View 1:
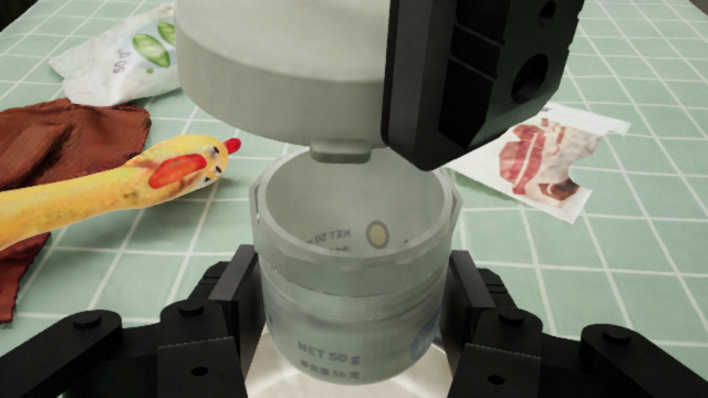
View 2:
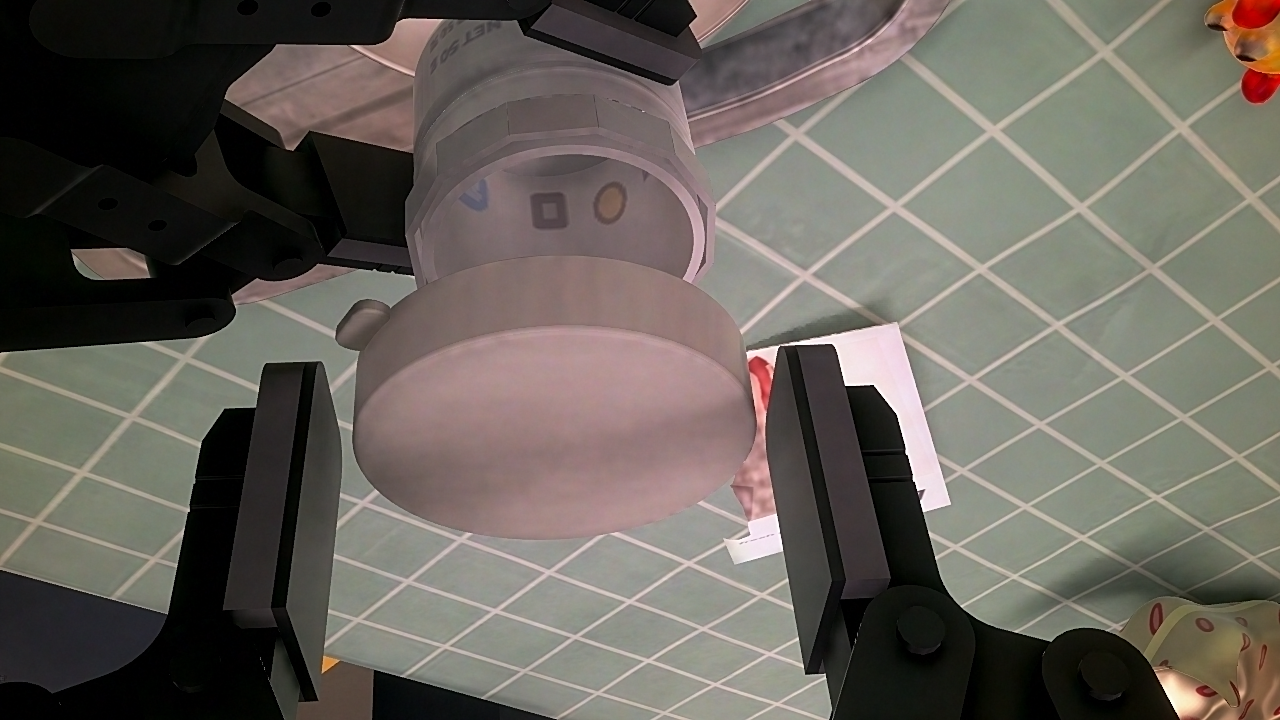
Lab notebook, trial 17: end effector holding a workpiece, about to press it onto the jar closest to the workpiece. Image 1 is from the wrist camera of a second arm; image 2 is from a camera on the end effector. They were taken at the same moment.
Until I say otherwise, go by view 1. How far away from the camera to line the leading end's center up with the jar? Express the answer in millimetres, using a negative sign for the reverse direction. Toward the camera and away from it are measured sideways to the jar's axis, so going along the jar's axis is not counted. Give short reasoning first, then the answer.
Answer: View 1: leading end at (327,79), jar at (355,189)
View 2: leading end at (541,373), jar at (564,256)
Let g be the gap along the axis, d the offset away from view 1's camera, and s the offset to the right in view 1
s ≈ -5.9 mm
In view 1 it looks 20.1 mm out along the axis: 0.79 g + 0.61 d + 0.02 s = 20.1
In view 2 it looks -4.8 mm across the axis (right is positive): 0.76 d - 0.65 s = -4.8
Solving: g = 34.4 mm, d = -11.4 mm
Answer: 11.4
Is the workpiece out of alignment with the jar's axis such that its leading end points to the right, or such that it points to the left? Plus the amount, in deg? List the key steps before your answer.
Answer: Leading end at (327,79)
10 mm back along its center line: (332,25)
If it were straight, that would be at (327,26)
The difference has a component of 5.5 px to the right
At about 5.82 px/mm, that's 5.5 / 5.82 = 0.9 mm
Its rear end leans asin(0.9 / 10) = 5° that way, so its leading end points to the left
Answer: Left, 5°
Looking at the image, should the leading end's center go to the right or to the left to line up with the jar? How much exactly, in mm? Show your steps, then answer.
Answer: Leading end at (327,79), jar at (355,189)
Gap along the axis ≈ 34.2 mm
Pushed straight on, it lands at (329,221)
Its miss has a component of 25.9 px to the left
Scale that way ≈ 4.4 px/mm
Offset = 25.9 / 4.4 = 5.9 mm
Answer: Right, 5.9 mm
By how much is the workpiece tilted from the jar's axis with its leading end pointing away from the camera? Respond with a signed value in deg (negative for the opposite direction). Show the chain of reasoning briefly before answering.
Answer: If it were straight, the workpiece would be seen about 63° from end-on
It's seen about 65° from end-on
Its rear end leans 65 - 63 = 2° further from the camera, so its leading end points nearer to the camera
Answer: -2
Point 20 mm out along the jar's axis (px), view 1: (357,115)
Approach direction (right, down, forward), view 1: [-0.02, 0.78, 0.62]
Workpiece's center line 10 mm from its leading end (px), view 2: (543,436)
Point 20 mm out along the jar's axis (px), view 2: (574,349)
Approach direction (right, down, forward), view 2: [-0.11, -0.76, 0.65]
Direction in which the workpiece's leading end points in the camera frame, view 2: [-0.08, -0.82, 0.57]
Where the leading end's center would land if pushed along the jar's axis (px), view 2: (528,204)
